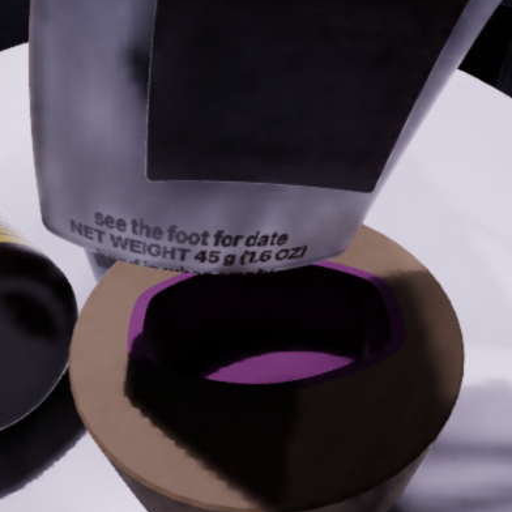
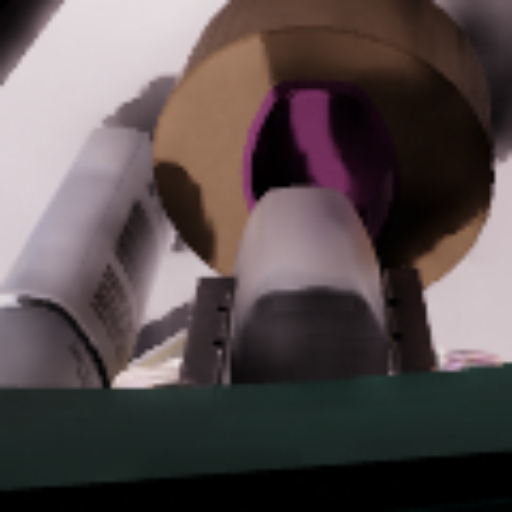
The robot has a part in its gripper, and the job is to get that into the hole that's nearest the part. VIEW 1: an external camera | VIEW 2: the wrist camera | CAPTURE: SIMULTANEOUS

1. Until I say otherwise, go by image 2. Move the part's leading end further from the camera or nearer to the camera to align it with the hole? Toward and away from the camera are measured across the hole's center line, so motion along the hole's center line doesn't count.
nearer
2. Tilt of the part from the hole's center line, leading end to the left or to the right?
left
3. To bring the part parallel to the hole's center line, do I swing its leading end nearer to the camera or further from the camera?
nearer
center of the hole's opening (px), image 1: (265, 314)
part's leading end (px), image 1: (201, 198)
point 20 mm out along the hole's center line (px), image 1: (265, 229)
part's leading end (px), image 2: (305, 289)
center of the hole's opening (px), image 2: (320, 182)
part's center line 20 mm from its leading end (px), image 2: (308, 334)
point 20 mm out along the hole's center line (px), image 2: (310, 235)
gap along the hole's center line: 26.2 mm
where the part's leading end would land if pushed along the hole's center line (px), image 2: (319, 217)
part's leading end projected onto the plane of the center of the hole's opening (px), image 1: (214, 316)
